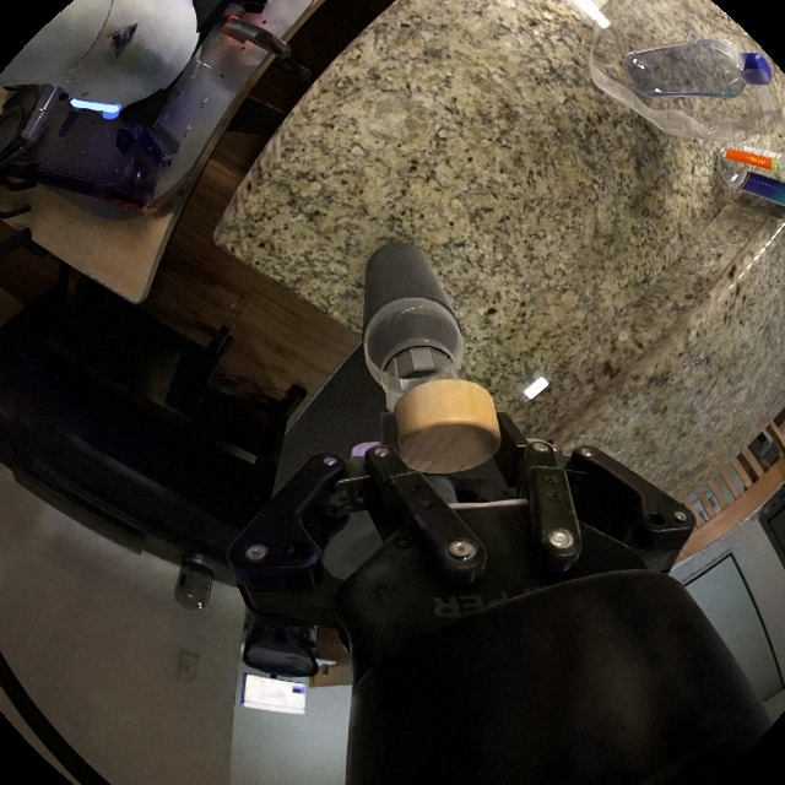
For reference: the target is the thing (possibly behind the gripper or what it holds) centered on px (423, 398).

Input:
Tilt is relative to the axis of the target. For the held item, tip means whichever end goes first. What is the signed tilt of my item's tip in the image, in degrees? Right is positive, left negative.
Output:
5°
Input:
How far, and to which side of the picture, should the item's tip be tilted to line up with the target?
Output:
5° to the left
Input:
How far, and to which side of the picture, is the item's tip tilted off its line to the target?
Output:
5° to the right
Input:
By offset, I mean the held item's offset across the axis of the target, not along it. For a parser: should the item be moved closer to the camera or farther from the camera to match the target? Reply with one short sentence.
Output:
It should be moved farther from the camera.
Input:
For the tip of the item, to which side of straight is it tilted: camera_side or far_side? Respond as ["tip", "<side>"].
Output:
["tip", "camera_side"]
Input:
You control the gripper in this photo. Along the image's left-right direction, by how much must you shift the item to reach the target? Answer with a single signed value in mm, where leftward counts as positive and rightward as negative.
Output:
+8.8 mm
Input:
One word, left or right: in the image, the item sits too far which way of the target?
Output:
right
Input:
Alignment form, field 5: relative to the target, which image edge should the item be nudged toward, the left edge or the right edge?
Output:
Left edge
